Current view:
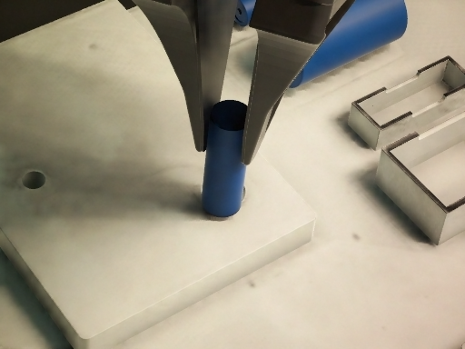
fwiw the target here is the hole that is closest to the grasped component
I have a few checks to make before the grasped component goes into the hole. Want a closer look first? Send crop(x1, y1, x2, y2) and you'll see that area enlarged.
crop(130, 90, 310, 270)
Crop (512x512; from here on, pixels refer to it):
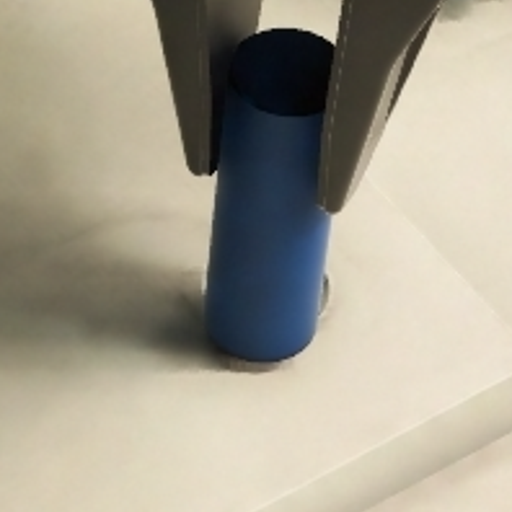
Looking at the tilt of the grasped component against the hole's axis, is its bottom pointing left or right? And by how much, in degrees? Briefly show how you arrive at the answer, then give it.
Bottom at (260, 321)
30 mm back along its center line: (277, 171)
If it were straight, that would be at (272, 172)
The difference has a component of 5.5 px right
At about 7.74 px/mm, that's 5.5 / 7.74 = 0.7 mm
Its upper end leans asin(0.7 / 30) = 1° that way, so its bottom points left
So: 1° left
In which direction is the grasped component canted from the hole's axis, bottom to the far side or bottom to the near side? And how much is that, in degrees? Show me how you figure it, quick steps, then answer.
Bottom at (260, 321)
30 mm back along its center line: (277, 171)
If it were straight, that would be at (272, 172)
The difference has a component of 1.3 px to the far side
At about 5.73 px/mm, that's 1.3 / 5.73 = 0.2 mm
Its upper end leans asin(0.2 / 30) = 0° that way
So: 0°
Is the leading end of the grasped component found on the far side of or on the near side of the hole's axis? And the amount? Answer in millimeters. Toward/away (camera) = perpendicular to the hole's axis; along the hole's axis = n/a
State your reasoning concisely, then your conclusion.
Bottom at (260, 321), hole at (265, 286)
Gap along the axis ≈ 1.6 mm
Pushed straight in, it lands at (259, 328)
Its miss has a component of 42.8 px to the near side
Scale that way ≈ 5.61 px/mm
Offset = 42.8 / 5.61 = 7.6 mm
So: 7.6 mm to the near side
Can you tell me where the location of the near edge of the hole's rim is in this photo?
(262, 334)
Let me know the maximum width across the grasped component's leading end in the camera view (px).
115
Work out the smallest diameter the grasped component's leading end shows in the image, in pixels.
87
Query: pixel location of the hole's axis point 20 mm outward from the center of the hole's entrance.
(273, 188)
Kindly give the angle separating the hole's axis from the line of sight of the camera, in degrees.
40
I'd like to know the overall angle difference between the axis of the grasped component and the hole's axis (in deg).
1
